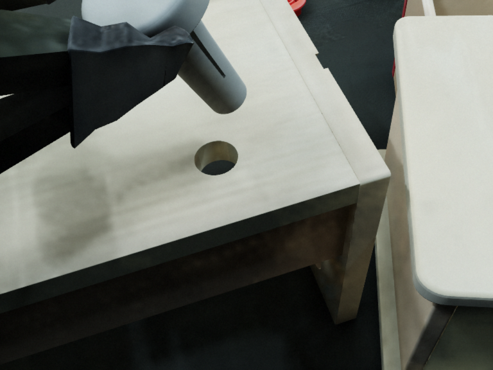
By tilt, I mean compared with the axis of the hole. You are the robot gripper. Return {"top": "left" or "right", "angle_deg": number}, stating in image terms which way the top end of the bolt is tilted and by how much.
{"top": "left", "angle_deg": 20.0}

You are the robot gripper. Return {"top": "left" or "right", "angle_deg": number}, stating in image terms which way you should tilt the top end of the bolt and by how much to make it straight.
{"top": "right", "angle_deg": 20.0}

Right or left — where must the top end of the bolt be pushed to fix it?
It must be pushed to the right.

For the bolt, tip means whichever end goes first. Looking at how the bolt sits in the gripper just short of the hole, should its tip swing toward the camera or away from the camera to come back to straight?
Its tip should swing 8.7° toward the camera.

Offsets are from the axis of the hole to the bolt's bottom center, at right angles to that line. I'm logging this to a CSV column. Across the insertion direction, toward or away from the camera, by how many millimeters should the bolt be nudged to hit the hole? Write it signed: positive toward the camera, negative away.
2.6

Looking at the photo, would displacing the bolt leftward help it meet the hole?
Yes

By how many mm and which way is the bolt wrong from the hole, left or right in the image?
8.2 mm right

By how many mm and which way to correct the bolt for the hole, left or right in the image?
8.2 mm left
